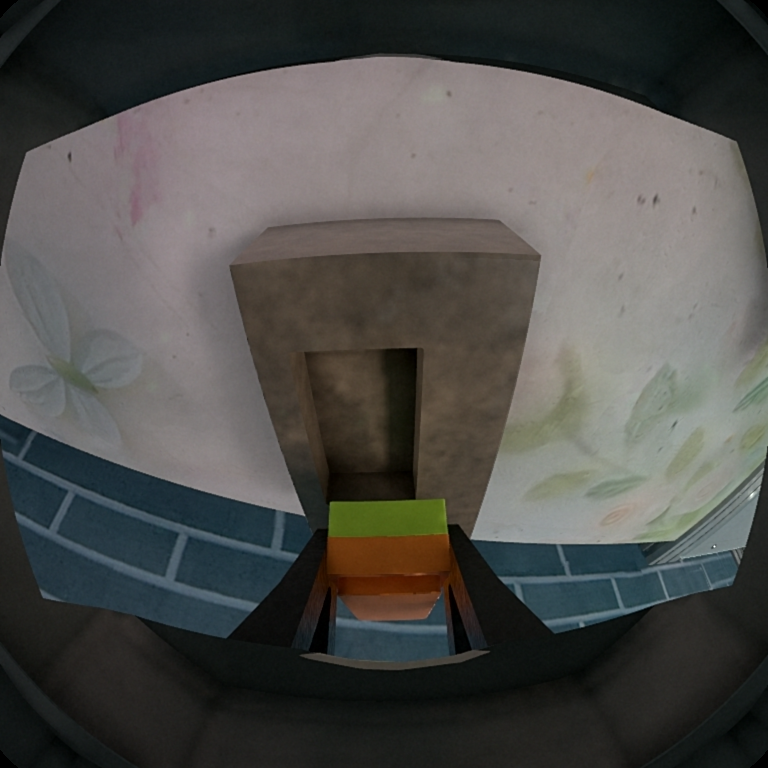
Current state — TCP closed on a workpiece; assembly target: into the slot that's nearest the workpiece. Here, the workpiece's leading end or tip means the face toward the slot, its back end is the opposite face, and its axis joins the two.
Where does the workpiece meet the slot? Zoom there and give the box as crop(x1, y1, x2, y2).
crop(130, 260, 600, 730)
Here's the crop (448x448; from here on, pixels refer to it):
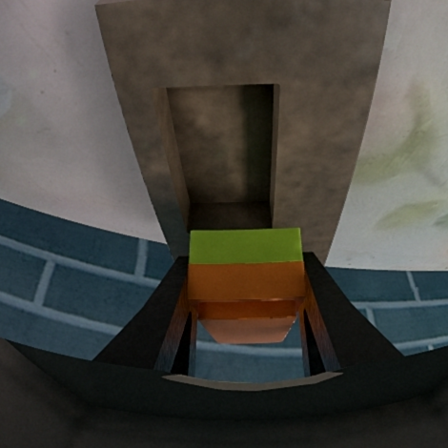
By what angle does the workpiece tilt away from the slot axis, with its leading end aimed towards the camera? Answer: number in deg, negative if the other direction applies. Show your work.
If it were straight, the workpiece would be seen about 63° from end-on
It's seen about 71° from end-on
Its back end leans 71 - 63 = 8° further from the camera, so its leading end points nearer to the camera
So: 8
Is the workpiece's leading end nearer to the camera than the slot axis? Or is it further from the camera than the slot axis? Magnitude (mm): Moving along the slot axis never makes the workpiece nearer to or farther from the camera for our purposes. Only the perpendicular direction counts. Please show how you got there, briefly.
Leading end at (247, 266), slot at (223, 175)
Gap along the axis ≈ 11.8 mm
Pushed straight in, it lands at (246, 238)
Its miss has a component of 62.3 px further from the camera
Scale that way ≈ 1.74 px/mm
Offset = 62.3 / 1.74 = 35.8 mm
So: further, 35.8 mm
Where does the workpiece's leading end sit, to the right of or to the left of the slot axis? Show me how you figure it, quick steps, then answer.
Leading end at (247, 266), slot at (223, 175)
Gap along the axis ≈ 11.8 mm
Pushed straight in, it lands at (246, 238)
Its miss has a component of 23.2 px to the right
Scale that way ≈ 3.0 px/mm
Offset = 23.2 / 3.0 = 7.7 mm
So: right
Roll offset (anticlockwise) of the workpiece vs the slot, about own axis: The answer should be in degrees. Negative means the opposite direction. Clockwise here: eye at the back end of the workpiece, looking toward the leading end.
0
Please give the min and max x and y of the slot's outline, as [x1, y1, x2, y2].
[150, 83, 280, 233]
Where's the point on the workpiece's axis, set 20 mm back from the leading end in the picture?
(248, 320)
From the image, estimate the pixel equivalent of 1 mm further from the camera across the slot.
2.2
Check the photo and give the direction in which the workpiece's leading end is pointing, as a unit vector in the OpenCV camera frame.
[-0.01, -0.73, 0.69]
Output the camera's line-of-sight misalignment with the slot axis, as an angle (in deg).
48°
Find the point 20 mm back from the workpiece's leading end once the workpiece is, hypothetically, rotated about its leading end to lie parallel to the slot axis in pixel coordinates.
(248, 318)
